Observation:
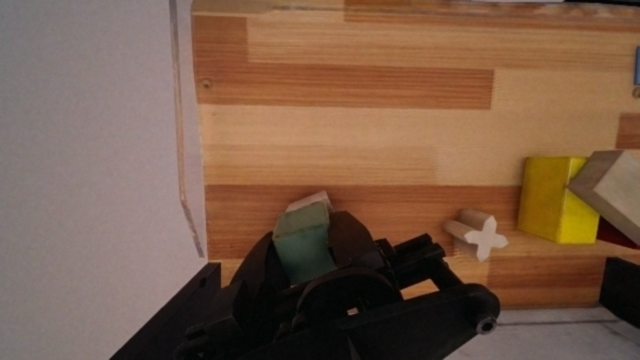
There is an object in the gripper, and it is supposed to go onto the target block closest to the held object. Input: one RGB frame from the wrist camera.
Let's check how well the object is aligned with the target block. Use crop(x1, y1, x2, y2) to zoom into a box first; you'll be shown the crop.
crop(250, 180, 360, 290)
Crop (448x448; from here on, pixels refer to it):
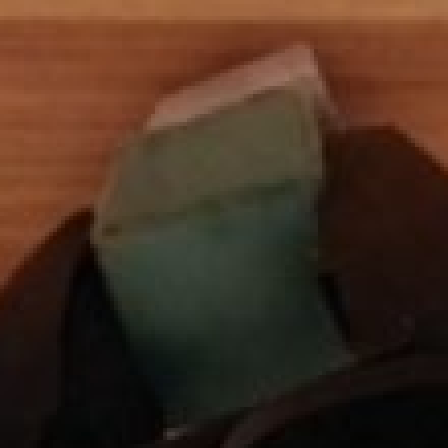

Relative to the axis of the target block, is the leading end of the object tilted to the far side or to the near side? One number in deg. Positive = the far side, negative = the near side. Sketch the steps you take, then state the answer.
Leading end at [238, 197]
20 mm back along its center line: [237, 269]
If it were straight, that would be at [236, 248]
The difference has a component of 22.3 px to the far side
At about 7.37 px/mm, that's 22.3 / 7.37 = 3.0 mm
Its rear end leans asin(3.0 / 20) = 9° that way, so its leading end points to the near side
Answer: -9

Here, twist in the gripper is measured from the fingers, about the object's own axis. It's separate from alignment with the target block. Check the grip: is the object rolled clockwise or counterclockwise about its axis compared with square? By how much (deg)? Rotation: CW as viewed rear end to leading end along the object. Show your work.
Across its leading end, its midline runs from [149, 221] to [328, 172]
Square in the fingers, that would run from [154, 232] to [324, 161]
So it's rolled about 8° clockwise
Answer: clockwise, 8 degrees

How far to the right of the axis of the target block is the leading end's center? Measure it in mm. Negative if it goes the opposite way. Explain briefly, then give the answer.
Leading end at [238, 197], target block at [261, 186]
Gap along the axis ≈ 3.1 mm
Pushed straight on, it lands at [239, 190]
Its miss has a component of 22.2 px left
Scale that way ≈ 6.3 px/mm
Offset = 22.2 / 6.3 = 3.5 mm
Answer: -3.5

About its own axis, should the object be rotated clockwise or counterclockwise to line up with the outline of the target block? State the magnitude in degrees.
counterclockwise, 6 degrees

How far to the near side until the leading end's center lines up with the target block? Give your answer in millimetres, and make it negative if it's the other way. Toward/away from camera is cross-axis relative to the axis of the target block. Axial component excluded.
0.7
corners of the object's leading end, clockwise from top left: [119, 135], [303, 85], [352, 255], [177, 302]
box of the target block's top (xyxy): [136, 65, 383, 304]
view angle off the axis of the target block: 18 degrees
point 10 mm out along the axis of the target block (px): [262, 208]
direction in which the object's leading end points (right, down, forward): [-0.05, -0.24, 0.97]
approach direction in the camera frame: [-0.04, -0.09, 0.99]
